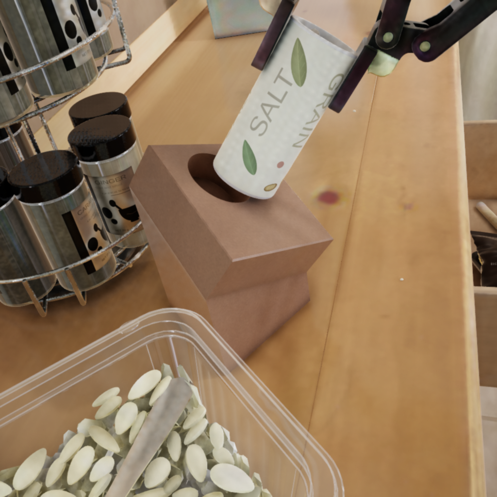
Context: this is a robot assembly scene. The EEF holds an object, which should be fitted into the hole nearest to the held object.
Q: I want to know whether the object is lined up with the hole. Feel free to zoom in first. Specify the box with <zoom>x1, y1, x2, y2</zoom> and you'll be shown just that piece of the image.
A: <zoom>140, 0, 390, 250</zoom>
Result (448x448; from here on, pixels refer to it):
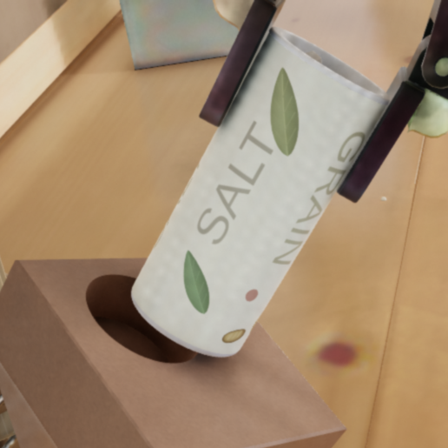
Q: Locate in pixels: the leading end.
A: [184, 322]
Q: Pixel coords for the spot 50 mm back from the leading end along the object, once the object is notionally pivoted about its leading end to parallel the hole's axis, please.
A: [261, 199]
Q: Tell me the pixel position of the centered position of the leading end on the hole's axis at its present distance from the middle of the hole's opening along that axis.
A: [148, 310]
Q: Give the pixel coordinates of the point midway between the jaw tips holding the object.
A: [280, 156]
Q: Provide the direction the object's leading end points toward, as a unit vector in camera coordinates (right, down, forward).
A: [-0.47, 0.76, 0.45]
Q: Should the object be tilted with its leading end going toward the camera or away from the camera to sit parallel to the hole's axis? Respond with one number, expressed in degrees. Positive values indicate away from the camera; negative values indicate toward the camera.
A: 9
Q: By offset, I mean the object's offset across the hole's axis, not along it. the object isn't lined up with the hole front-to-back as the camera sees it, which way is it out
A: back, away from the camera
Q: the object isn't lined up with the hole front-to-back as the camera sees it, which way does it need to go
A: forward, toward the camera
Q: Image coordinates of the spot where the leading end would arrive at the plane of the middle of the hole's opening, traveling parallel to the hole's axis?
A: [179, 329]
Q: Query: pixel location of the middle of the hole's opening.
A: [144, 317]
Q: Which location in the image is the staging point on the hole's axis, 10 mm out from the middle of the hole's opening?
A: [158, 294]
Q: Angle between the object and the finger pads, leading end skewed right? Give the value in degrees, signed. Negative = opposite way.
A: -2
